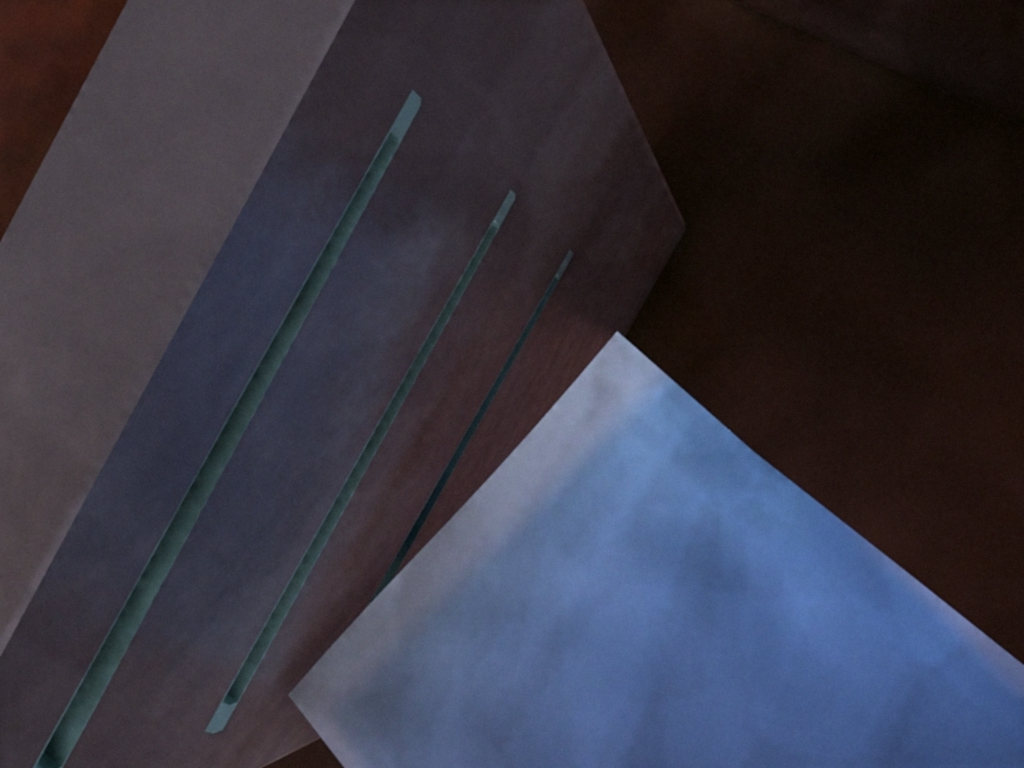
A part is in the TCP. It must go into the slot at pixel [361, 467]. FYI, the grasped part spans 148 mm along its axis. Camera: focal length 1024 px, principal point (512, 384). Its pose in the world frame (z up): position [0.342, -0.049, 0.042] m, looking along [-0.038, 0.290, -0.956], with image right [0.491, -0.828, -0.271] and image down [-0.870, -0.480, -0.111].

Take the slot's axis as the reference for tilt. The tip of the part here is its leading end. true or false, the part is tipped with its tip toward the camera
false

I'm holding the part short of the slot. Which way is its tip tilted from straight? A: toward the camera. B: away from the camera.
B

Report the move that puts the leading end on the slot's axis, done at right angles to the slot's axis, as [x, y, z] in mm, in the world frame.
[1.8, 0.0, 12.6]

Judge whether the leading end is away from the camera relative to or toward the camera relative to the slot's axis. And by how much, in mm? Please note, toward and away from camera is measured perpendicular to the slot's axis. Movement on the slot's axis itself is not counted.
Away, 13 mm

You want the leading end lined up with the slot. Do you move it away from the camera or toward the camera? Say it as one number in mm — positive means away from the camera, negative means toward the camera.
-13

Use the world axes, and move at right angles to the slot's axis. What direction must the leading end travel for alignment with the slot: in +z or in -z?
+z

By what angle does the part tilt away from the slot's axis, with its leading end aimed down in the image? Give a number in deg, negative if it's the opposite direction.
-15

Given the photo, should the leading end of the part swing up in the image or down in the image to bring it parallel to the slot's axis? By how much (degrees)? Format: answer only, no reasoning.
Down, 15°

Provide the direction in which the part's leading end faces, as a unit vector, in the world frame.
[0.25, 0.97, -0.08]

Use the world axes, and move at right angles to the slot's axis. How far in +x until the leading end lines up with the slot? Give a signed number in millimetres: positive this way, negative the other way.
2
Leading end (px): (445, 515)
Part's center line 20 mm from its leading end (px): (540, 622)
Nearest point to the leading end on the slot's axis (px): (420, 504)
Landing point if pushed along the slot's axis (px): (391, 480)
